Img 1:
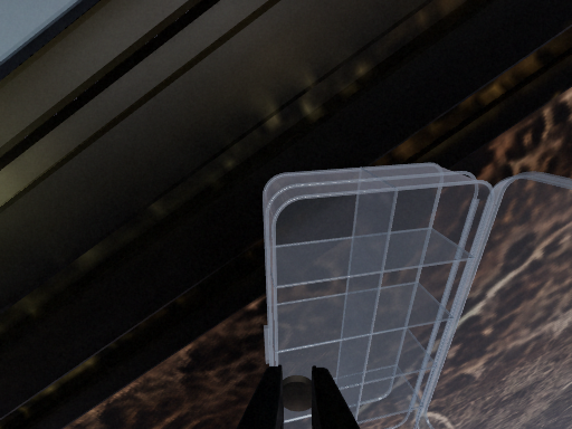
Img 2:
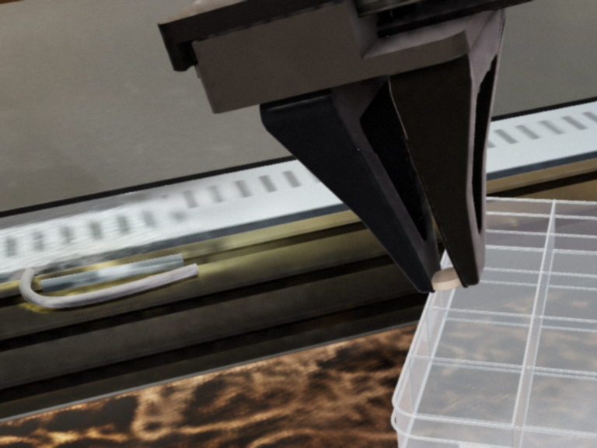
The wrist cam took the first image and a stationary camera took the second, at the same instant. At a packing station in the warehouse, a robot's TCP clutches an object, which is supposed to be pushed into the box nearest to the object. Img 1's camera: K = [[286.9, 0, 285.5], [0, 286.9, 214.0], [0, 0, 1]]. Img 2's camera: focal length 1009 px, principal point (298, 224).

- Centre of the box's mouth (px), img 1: (323, 369)
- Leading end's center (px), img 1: (297, 386)
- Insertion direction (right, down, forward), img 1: [-0.21, -0.42, 0.88]
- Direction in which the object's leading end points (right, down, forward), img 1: [0.05, -0.29, 0.96]
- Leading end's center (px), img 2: (451, 286)
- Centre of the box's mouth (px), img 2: (484, 289)
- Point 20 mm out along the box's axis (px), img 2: (483, 230)
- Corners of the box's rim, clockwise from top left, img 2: (441, 266), (539, 273), (531, 315), (427, 307)
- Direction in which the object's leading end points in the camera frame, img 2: [0.29, 0.93, 0.22]
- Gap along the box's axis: 2.2 mm
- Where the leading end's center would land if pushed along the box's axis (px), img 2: (451, 292)
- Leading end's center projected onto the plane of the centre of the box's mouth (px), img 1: (295, 380)
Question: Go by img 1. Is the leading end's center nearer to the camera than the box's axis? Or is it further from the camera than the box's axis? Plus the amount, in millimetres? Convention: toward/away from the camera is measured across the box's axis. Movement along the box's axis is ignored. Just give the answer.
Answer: Further, 0.5 mm
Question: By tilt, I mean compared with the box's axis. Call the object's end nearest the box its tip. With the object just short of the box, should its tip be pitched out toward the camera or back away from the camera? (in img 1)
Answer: Out toward the camera
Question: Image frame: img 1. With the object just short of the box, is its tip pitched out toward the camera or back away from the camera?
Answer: Back away from the camera
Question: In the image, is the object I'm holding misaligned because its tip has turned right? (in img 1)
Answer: Yes
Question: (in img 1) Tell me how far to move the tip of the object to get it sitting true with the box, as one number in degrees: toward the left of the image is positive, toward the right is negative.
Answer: 12.6°
